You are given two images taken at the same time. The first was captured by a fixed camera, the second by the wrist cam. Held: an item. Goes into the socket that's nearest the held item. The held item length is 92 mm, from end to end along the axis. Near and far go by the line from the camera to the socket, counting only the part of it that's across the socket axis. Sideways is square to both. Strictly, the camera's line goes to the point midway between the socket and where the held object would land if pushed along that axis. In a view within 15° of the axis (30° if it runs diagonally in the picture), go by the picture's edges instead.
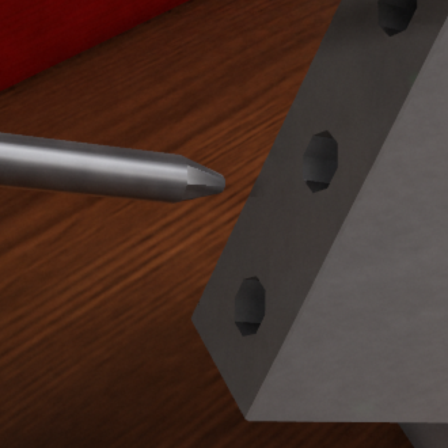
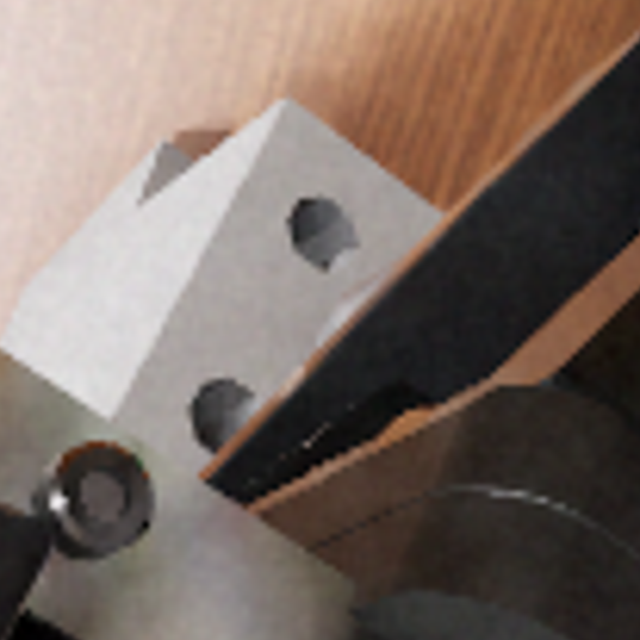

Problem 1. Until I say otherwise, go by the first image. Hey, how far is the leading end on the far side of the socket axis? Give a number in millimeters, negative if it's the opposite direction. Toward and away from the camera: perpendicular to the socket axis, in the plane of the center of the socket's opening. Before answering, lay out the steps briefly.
The first image: leading end at [222, 184], socket at [320, 161]
The second image: leading end at [325, 343], socket at [227, 419]
Let g be the gap along the axis, d the offset away from the first image's camera, and s the offset downward in the first image
s ≈ 5.5 mm
In the first image it looks 13.5 mm out along the axis: 0.83 g + 0.56 d - 0.01 s = 13.5
In the second image it looks -2.1 mm across the axis (down is positive): 0.51 d - 0.86 s = -2.1
Solving: g = 12.9 mm, d = 5.2 mm
So: +5.2
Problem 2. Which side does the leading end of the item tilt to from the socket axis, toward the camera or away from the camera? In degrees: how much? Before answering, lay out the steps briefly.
Leading end at [222, 184]
30 mm back along its center line: [22, 162]
If it were straight, that would be at [23, 156]
The difference has a component of 0.0 px away from the camera
At about 2.94 px/mm, that's 0.0 / 2.94 = 0.0 mm
Its back end leans asin(0.0 / 30) = 0° that way
So: 0 degrees
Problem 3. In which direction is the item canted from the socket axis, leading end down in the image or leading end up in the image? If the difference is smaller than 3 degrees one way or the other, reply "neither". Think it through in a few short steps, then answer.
Leading end at [222, 184]
30 mm back along its center line: [22, 162]
If it were straight, that would be at [23, 156]
The difference has a component of 6.0 px down in the image
At about 7.64 px/mm, that's 6.0 / 7.64 = 0.8 mm
Its back end leans asin(0.8 / 30) = 2° that way, so its leading end points up in the image
So: neither
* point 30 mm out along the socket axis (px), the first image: [136, 131]
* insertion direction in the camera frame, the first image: [0.75, 0.16, 0.64]
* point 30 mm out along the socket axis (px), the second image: [369, 342]
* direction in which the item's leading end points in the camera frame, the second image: [-0.56, 0.36, 0.75]
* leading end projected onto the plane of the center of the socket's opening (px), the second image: [268, 375]
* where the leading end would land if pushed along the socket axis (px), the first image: [295, 194]
